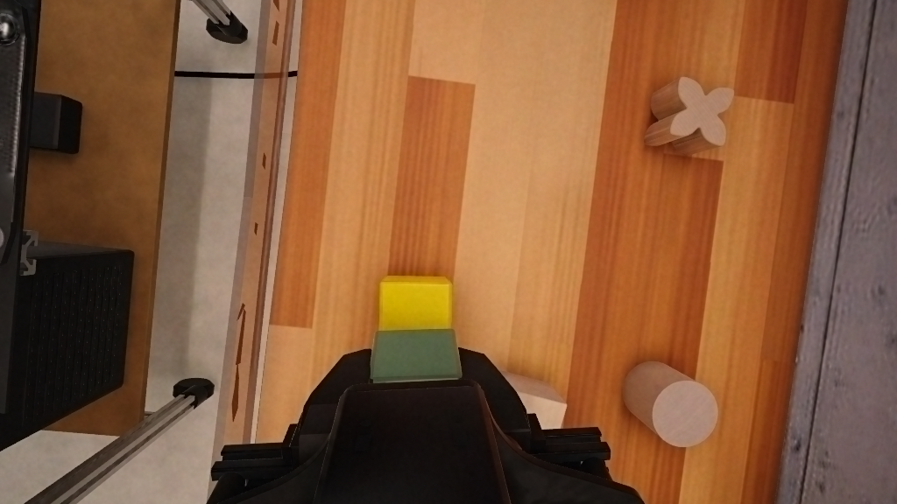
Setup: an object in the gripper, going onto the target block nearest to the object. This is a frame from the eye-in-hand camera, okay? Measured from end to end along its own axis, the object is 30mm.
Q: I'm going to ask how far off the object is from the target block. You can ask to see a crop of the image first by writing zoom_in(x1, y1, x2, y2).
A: zoom_in(300, 240, 520, 460)
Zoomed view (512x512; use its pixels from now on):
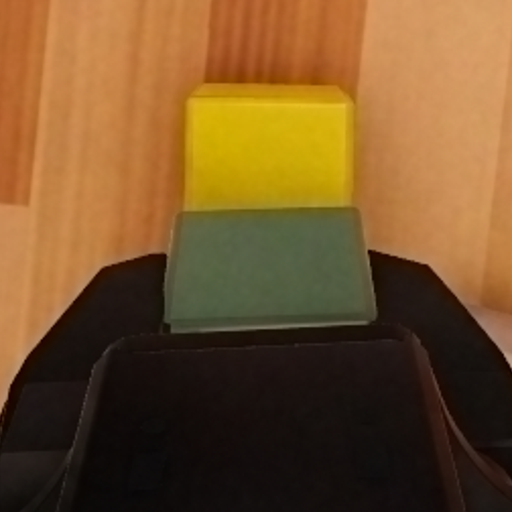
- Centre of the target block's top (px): (268, 180)
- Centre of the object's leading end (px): (269, 283)
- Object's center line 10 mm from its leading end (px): (269, 323)
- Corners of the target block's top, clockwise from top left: (184, 95), (355, 98), (351, 264), (181, 262)
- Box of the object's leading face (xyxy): [173, 201, 361, 360]
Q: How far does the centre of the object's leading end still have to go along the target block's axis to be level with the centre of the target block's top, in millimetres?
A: Hard to tell from nearly end-on: about 13 to 34 mm. A look from the side would settle it.
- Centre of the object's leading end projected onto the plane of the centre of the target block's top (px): (270, 254)
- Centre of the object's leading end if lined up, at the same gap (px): (268, 201)
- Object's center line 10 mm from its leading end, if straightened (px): (269, 301)
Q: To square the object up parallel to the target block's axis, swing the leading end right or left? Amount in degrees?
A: Right, 1°
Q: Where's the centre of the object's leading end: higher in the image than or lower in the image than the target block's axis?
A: Lower
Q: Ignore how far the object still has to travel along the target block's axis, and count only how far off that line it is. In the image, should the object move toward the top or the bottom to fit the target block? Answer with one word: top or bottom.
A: top
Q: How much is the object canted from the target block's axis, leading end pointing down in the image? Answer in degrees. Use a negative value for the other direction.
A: -20
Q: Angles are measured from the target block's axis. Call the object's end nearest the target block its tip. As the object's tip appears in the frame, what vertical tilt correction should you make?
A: Tip tilted down
